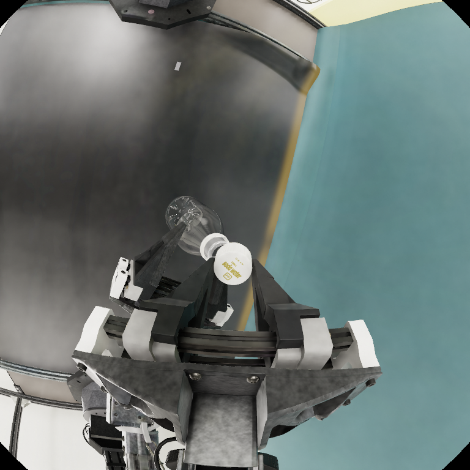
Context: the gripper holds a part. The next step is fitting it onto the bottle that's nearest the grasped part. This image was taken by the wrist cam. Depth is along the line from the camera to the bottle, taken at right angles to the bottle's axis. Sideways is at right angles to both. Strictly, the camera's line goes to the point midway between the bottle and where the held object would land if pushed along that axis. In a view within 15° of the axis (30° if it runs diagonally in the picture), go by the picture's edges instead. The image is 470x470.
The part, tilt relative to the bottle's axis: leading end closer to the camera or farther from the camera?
farther
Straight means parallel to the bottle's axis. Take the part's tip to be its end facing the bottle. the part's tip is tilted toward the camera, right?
no
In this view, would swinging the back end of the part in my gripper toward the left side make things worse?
Yes
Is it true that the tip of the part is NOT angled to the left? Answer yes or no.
yes
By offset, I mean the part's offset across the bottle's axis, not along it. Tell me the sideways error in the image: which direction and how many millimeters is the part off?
Right, 5.0 mm
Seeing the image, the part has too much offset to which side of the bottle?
The right
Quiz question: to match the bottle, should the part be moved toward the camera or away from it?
Away from it
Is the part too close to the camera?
Yes.
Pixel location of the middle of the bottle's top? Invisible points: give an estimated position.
(222, 256)
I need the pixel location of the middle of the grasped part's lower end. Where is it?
(233, 259)
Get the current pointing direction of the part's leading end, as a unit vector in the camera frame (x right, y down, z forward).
[0.02, -0.33, 0.94]
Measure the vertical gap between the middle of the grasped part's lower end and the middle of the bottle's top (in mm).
24.8
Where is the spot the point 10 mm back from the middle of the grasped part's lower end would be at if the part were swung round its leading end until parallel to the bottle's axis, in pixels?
(238, 264)
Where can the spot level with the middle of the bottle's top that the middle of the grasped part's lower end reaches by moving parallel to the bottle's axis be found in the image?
(222, 248)
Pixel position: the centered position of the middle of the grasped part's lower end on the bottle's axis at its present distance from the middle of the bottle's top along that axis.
(233, 267)
